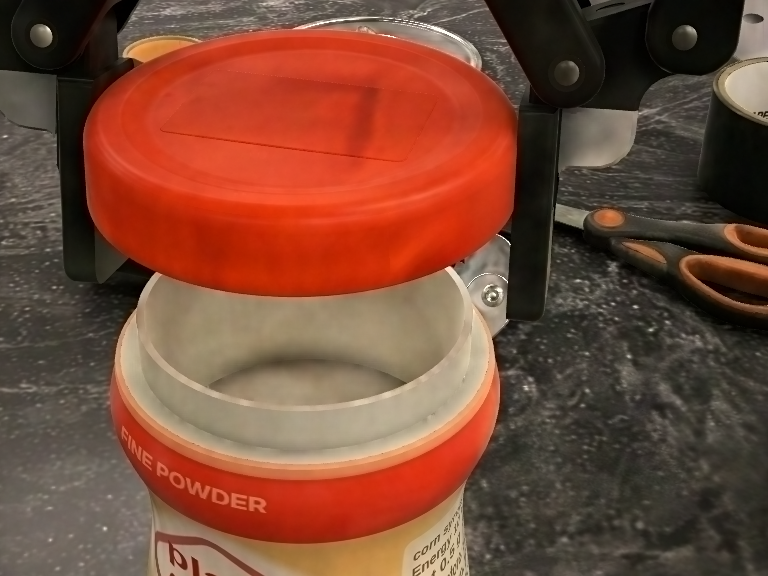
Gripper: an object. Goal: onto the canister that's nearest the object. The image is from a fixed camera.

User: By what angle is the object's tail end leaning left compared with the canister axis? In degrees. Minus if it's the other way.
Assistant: 1
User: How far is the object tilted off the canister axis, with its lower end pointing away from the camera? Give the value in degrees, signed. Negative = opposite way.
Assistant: -1
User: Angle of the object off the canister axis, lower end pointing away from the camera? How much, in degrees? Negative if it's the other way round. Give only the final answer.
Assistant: -1
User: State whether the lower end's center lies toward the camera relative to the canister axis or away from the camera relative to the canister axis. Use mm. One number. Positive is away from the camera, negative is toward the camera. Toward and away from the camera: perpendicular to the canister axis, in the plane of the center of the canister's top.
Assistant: -8
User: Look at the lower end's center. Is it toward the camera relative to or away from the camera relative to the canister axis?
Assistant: toward
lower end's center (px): (303, 181)
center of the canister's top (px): (305, 304)
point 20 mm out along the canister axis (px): (304, 213)
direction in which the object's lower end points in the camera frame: [-0.01, 0.84, 0.54]
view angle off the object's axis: 62 degrees
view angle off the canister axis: 56 degrees
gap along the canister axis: 31 mm
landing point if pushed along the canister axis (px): (305, 328)
